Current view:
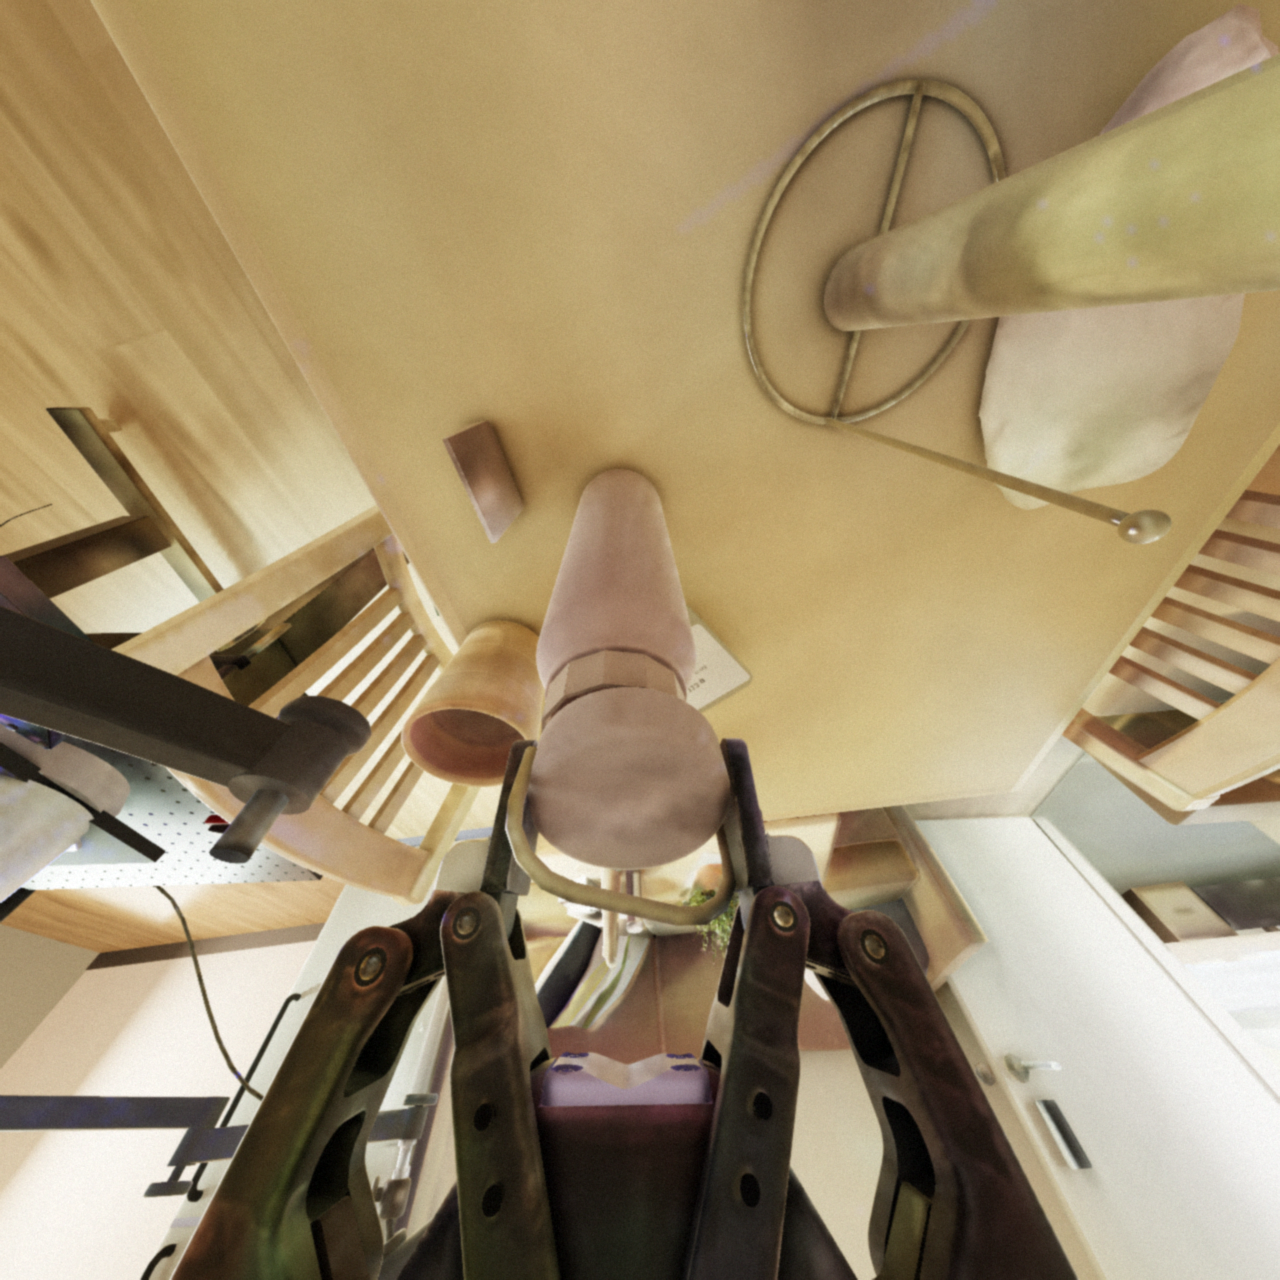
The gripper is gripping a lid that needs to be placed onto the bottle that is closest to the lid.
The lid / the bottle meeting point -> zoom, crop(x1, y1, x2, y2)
crop(400, 670, 800, 1070)
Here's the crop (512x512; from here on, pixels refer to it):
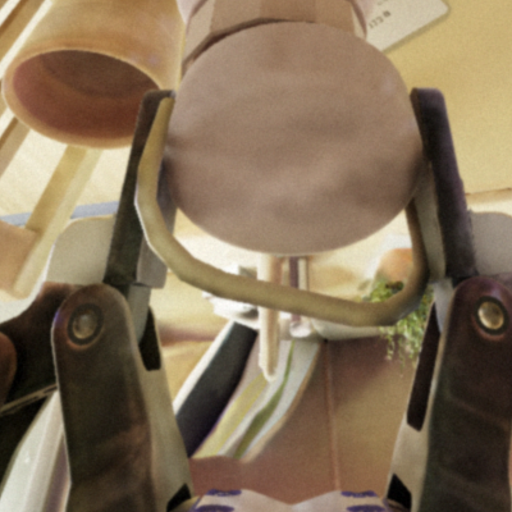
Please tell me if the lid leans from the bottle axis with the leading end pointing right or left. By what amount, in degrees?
Right, 1°
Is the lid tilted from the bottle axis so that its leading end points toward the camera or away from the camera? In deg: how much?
Away, 9°
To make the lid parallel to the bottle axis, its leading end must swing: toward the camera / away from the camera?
Toward
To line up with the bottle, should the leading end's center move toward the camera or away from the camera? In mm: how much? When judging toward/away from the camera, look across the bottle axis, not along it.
Away, 2.8 mm
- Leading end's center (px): (293, 116)
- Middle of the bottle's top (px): (275, 87)
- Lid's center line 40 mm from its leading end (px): (291, 278)
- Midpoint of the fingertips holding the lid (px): (293, 87)
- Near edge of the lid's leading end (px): (295, 20)
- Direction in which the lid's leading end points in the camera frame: [-0.02, -0.47, 0.88]
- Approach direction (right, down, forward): [-0.03, -0.60, 0.80]
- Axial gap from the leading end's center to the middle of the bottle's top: 11.5 mm
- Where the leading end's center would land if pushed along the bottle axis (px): (292, 80)
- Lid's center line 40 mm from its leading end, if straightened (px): (295, 294)
